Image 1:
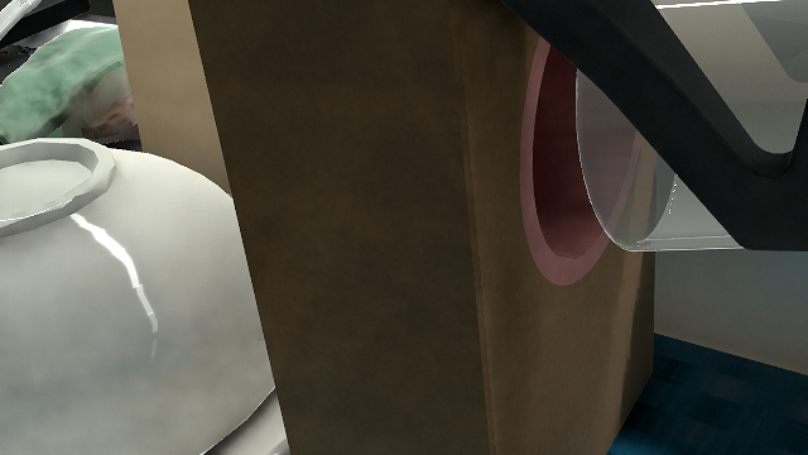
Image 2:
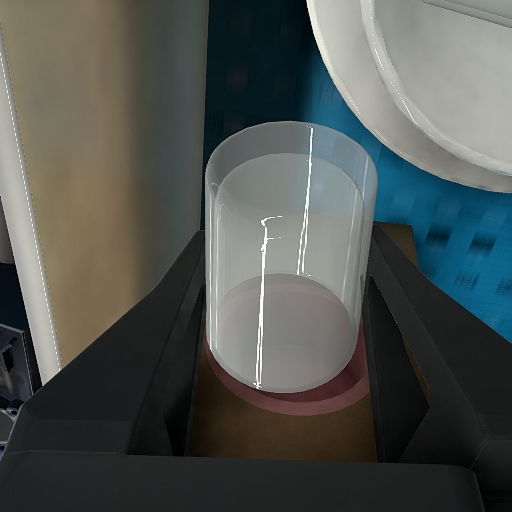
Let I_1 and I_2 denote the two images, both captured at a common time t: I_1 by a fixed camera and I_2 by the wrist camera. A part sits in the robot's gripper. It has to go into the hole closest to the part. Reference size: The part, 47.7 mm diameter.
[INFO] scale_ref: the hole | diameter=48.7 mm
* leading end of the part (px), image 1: [633, 111]
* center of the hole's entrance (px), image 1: [593, 118]
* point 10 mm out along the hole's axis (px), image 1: [650, 125]
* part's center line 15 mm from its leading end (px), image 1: [722, 106]
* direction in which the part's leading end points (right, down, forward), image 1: [-0.81, -0.02, 0.58]
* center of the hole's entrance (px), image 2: [295, 340]
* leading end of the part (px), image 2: [281, 326]
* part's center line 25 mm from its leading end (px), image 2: [285, 273]
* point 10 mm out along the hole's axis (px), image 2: [297, 317]
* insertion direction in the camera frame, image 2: [-0.03, 0.81, 0.59]
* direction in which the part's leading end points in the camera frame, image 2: [0.00, 0.69, 0.72]
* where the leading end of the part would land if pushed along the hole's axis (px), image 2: [280, 338]
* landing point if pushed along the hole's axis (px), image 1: [603, 108]

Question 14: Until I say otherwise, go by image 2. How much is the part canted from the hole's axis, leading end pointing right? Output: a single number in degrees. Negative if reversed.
0

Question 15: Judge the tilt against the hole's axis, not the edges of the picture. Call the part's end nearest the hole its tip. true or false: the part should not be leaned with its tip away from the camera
true

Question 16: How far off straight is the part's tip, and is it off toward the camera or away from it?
10°, away from the camera
